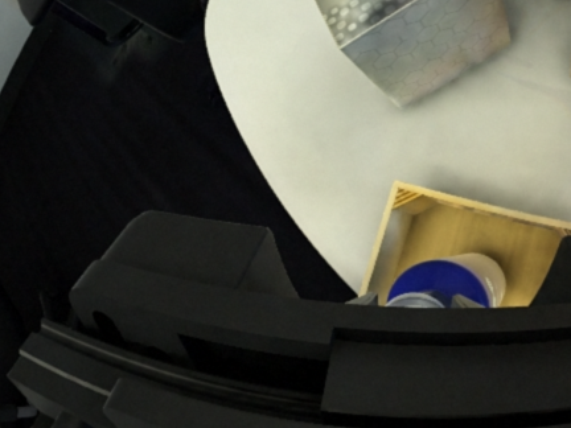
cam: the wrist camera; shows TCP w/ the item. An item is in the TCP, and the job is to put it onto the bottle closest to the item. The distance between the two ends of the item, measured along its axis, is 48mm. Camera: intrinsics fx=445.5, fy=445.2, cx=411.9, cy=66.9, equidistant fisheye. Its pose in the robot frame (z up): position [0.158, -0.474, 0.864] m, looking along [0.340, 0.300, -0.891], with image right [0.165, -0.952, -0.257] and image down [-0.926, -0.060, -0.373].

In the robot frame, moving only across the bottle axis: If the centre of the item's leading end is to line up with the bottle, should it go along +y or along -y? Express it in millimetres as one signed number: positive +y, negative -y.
0
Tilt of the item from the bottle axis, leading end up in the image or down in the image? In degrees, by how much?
Down, 1°
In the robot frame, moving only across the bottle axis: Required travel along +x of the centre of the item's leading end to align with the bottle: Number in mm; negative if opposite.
1
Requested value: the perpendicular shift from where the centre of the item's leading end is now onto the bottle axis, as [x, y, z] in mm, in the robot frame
[0.6, 0.2, 0.0]
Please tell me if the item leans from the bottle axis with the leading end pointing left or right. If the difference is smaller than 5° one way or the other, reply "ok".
Left
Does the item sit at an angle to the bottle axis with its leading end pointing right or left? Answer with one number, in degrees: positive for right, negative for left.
-15
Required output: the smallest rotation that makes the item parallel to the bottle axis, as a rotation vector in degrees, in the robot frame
[-15, -3, 0]
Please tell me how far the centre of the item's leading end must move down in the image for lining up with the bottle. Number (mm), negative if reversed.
-1
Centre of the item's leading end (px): (414,327)
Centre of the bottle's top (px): (424,319)
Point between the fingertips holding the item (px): (411,303)
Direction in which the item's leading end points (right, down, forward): [0.00, 0.40, 0.92]
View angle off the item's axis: 10°
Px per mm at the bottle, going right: 2.3
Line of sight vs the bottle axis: 16°
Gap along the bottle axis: 18 mm
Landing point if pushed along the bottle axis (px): (424,320)
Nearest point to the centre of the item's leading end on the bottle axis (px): (413,326)
